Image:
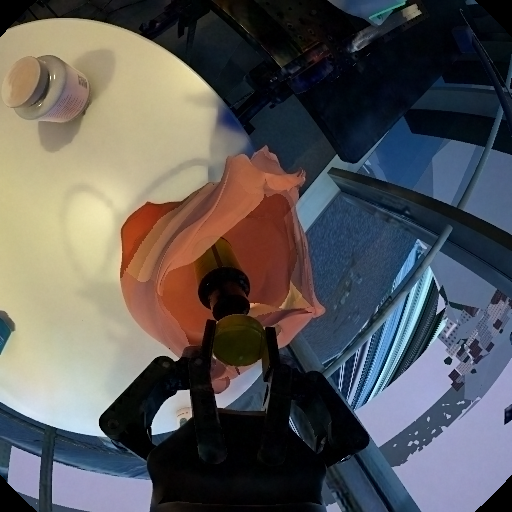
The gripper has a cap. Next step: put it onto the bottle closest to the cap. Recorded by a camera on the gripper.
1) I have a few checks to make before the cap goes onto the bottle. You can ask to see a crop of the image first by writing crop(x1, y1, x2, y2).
crop(200, 280, 300, 380)
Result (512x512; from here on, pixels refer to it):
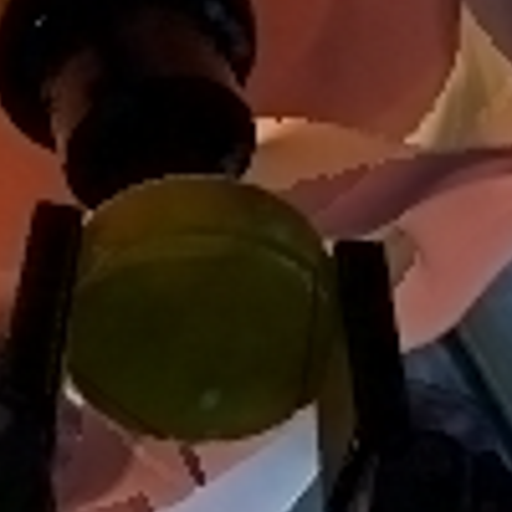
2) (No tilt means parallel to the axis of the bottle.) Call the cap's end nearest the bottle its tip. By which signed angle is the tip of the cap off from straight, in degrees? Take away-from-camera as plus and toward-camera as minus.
+10.3°
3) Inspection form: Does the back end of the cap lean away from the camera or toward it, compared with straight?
The back end leans 10.3° toward the camera.
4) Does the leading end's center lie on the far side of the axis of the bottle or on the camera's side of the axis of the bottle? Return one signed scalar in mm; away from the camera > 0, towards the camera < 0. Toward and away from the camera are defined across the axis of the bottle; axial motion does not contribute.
4
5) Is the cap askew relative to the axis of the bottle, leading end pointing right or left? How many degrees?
right, 12.7°
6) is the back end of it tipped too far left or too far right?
left
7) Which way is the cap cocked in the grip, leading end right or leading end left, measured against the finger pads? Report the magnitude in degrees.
left, 0.6°
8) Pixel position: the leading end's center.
[199, 280]
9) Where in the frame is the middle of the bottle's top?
[161, 154]
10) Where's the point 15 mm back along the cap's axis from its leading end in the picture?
[199, 347]
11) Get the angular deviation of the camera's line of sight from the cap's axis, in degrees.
40.6°
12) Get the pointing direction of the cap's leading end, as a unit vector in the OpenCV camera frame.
[-0.06, -0.36, 0.93]
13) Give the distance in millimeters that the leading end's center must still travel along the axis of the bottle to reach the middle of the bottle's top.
25 mm
